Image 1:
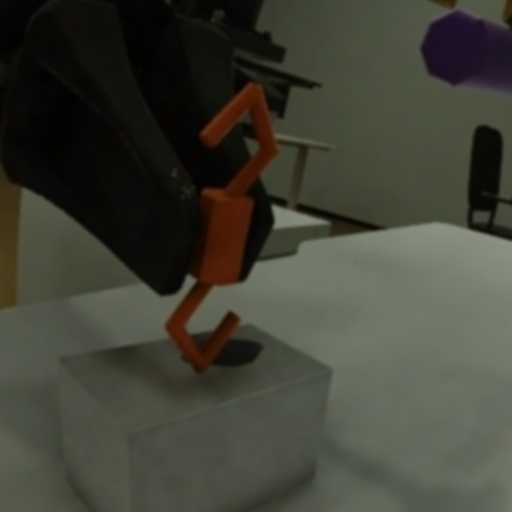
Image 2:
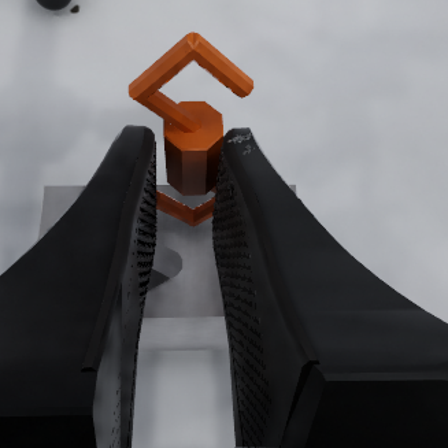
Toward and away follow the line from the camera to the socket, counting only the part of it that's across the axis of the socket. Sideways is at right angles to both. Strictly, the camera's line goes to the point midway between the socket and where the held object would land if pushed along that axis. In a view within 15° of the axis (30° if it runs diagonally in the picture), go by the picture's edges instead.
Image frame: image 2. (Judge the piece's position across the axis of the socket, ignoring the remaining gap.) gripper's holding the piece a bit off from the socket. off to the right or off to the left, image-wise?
to the right
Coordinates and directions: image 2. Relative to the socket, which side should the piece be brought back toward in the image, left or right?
Left
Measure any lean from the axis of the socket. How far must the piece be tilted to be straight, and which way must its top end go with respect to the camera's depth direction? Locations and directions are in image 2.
3.3 degrees, top end toward the camera
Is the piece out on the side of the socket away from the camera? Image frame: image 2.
Yes
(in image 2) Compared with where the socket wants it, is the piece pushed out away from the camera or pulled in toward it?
Pushed out
